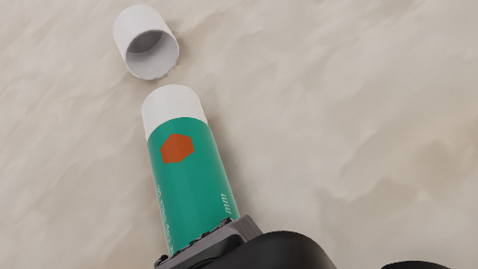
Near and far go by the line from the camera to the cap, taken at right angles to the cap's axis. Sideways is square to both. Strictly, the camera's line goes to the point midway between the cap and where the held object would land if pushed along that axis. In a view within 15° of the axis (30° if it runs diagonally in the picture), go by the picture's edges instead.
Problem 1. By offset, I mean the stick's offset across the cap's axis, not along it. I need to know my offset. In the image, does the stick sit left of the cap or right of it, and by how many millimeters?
Left of it, 3 mm
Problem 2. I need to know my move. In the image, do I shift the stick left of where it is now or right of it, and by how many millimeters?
Right of it, 3 mm
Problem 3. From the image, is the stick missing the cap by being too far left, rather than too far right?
Yes
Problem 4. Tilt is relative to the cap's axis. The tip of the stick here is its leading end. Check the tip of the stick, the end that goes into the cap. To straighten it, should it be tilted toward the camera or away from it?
Away from it
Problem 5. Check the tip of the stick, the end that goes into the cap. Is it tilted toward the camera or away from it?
Toward the camera
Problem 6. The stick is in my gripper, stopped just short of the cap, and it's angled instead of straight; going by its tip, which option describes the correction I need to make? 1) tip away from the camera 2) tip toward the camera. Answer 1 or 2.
1
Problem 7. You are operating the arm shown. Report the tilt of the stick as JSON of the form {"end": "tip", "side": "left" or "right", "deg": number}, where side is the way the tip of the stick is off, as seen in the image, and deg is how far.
{"end": "tip", "side": "right", "deg": 8.1}
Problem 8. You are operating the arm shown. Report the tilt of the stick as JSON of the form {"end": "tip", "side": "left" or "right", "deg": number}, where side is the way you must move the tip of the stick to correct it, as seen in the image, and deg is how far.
{"end": "tip", "side": "left", "deg": 8.1}
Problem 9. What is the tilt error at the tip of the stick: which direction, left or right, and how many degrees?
Right, 8.1°
